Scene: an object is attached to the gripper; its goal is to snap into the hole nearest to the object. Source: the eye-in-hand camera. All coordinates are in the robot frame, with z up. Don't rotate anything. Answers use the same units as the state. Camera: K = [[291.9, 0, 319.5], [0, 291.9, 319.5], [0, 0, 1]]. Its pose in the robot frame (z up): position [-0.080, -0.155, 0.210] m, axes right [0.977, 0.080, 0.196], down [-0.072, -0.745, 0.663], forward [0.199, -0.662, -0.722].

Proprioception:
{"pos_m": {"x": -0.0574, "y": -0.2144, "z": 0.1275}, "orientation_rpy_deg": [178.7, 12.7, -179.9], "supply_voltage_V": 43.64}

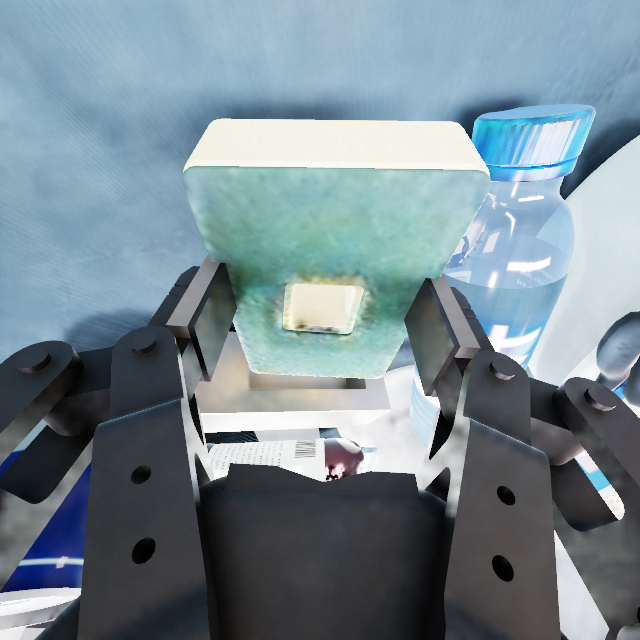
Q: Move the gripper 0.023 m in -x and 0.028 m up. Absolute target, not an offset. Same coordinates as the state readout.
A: {"x": -0.0804, "y": -0.2144, "z": 0.1555}

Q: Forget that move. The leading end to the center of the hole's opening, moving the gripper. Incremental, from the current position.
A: {"x": -0.0031, "y": -0.0142, "z": -0.0037}
